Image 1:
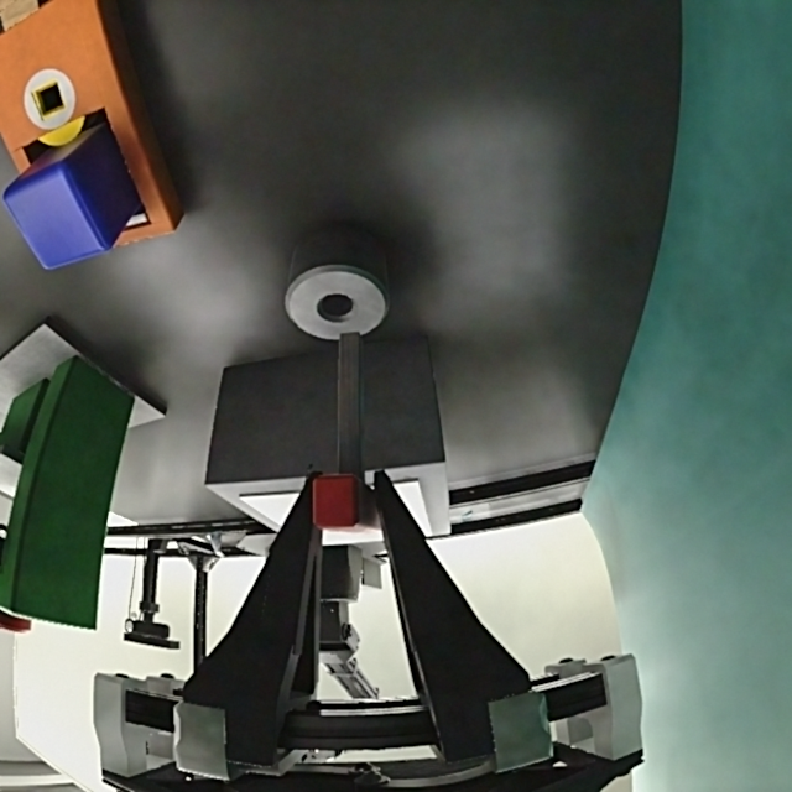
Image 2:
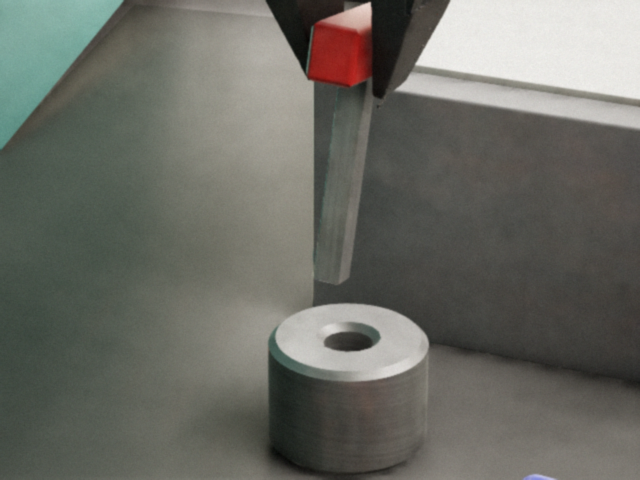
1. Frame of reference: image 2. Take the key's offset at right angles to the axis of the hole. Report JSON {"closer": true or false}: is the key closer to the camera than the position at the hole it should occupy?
{"closer": false}

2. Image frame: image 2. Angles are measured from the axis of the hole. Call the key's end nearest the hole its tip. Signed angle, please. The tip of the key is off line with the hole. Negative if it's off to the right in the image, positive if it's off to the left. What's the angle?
7°

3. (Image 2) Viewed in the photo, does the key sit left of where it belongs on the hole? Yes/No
Yes

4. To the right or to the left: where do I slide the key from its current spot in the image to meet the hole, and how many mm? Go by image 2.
To the right, 4.9 mm

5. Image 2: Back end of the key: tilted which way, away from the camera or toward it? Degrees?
Away from the camera, 9°

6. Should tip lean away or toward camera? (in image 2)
away

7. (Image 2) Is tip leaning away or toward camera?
toward
